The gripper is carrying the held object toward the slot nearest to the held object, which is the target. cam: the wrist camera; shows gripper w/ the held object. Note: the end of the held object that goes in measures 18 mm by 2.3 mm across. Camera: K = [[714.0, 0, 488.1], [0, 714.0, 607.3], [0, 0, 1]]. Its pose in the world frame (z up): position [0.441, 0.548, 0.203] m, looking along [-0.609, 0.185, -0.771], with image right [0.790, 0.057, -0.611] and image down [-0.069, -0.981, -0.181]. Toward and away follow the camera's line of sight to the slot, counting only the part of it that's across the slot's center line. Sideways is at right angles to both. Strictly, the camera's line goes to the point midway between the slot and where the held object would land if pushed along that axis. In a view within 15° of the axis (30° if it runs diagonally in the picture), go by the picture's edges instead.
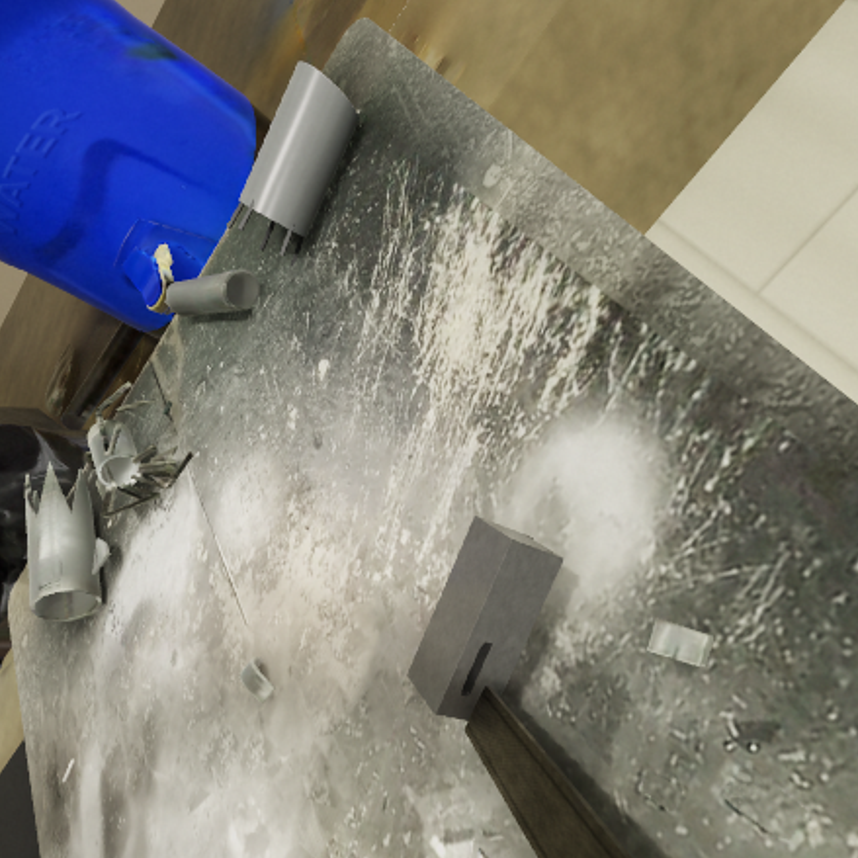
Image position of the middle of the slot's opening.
(475, 669)
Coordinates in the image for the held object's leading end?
(476, 708)
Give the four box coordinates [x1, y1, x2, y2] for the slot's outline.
[461, 642, 491, 696]
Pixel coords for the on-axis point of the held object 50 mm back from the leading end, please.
(543, 805)
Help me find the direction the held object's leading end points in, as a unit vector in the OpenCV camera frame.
[-0.36, -0.39, 0.85]
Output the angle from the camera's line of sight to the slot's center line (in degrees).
36.2°
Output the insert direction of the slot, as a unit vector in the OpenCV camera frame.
[-0.41, -0.36, 0.83]
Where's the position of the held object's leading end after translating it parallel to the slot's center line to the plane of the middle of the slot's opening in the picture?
(474, 705)
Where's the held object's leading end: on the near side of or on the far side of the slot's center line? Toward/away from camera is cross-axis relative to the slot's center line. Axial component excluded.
far side
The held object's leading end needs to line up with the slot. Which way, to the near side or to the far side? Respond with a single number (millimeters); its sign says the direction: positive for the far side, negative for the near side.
-10
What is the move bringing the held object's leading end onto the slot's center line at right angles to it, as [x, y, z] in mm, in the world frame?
[4.4, 11.0, 5.6]
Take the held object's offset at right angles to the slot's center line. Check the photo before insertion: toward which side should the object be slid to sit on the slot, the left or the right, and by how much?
The right, 8 mm
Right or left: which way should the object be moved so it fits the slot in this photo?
right
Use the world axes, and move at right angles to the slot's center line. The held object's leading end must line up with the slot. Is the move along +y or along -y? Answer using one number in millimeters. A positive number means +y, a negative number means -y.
11
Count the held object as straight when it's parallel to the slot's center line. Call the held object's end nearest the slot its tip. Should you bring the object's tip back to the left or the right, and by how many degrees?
The left, 3.2°
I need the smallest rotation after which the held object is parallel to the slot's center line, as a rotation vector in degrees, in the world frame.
[0, 2, 2]
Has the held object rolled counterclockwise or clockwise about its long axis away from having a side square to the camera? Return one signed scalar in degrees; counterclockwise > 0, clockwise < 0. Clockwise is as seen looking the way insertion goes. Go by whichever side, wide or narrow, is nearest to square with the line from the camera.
35.4
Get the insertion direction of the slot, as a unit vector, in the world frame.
[-0.81, 0.49, -0.32]
